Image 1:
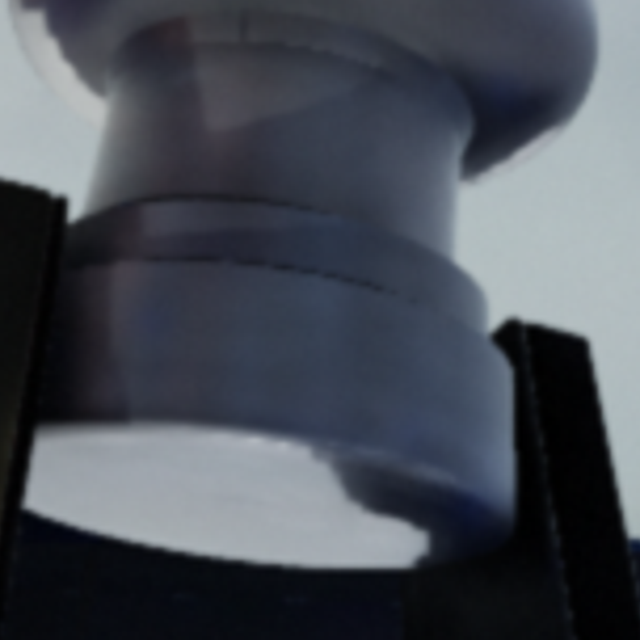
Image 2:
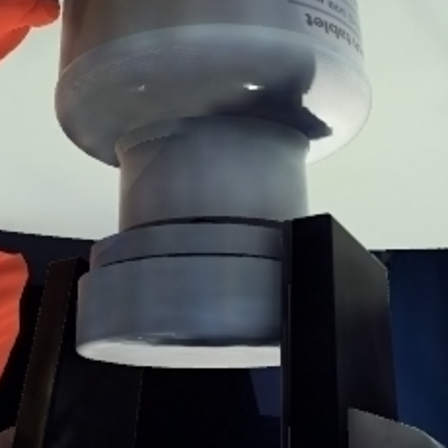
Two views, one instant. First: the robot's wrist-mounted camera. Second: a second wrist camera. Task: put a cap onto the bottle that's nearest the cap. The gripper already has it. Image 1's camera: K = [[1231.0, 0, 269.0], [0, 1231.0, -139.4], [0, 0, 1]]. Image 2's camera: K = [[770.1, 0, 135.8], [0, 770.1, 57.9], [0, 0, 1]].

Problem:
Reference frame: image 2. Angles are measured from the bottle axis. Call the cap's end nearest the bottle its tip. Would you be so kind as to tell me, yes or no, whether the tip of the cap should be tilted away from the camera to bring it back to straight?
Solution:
No
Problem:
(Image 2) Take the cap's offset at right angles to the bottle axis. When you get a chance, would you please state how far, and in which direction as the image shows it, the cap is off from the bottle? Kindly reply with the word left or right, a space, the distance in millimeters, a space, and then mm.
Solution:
left 2.0 mm
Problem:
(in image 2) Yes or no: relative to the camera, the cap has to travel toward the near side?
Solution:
No
